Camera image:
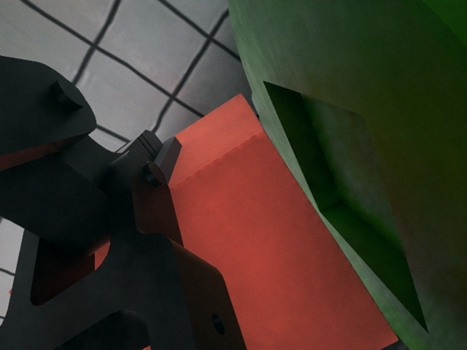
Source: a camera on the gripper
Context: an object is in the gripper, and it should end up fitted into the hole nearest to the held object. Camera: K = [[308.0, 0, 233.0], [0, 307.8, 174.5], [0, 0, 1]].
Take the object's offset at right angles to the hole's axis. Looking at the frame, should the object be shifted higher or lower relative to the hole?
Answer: Lower
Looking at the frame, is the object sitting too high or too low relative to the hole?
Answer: Too high
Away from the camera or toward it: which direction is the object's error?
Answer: Toward the camera.
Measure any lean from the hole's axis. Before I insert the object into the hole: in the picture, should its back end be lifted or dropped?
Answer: Lifted
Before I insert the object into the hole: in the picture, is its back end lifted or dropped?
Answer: Dropped
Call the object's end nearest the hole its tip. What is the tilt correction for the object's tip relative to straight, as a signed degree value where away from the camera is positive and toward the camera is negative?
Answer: +9°
